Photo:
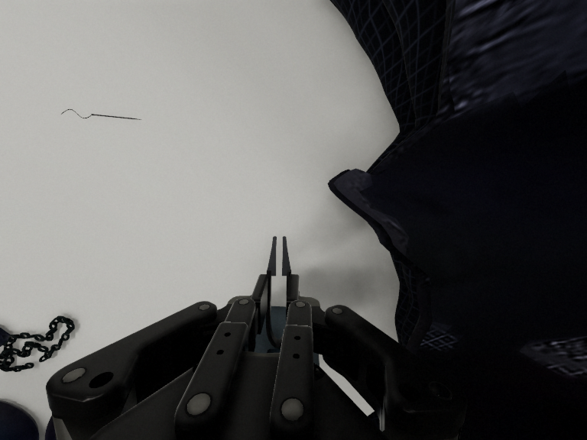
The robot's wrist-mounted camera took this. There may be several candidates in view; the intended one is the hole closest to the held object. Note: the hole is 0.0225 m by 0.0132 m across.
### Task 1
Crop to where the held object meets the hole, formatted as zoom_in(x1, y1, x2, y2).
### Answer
zoom_in(210, 240, 380, 410)
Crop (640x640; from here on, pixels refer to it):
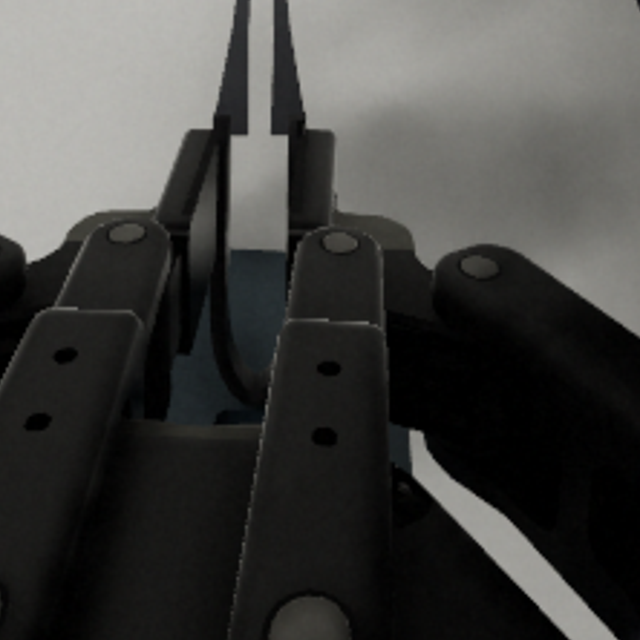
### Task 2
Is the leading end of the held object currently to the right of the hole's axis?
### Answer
no
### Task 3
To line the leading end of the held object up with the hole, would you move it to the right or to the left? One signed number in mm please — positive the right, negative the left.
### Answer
3.3
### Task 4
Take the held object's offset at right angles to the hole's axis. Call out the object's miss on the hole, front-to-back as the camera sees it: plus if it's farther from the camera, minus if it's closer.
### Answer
+7.5 mm
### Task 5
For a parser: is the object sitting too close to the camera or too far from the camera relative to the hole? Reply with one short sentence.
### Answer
It is too far from the camera.
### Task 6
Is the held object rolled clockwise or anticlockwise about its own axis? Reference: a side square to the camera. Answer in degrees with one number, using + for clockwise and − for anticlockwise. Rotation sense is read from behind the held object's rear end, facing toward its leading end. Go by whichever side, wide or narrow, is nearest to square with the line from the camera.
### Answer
4
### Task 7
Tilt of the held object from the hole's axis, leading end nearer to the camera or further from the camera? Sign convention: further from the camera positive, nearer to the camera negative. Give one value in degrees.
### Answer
-14
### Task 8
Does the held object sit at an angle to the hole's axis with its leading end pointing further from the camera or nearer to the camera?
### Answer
nearer
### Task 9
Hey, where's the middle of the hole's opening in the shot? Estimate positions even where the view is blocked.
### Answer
x=272, y=442
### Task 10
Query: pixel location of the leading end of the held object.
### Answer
x=255, y=396
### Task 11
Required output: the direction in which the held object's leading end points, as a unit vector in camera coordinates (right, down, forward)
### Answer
[-0.02, 1.00, 0.01]
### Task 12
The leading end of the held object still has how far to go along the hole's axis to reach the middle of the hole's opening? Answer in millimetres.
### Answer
2.6 mm
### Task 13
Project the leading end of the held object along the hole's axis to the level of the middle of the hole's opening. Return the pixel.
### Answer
x=255, y=408
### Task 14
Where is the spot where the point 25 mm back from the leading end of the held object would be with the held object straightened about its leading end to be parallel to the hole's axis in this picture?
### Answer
x=257, y=282
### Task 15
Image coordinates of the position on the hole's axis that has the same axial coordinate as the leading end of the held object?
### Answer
x=272, y=430
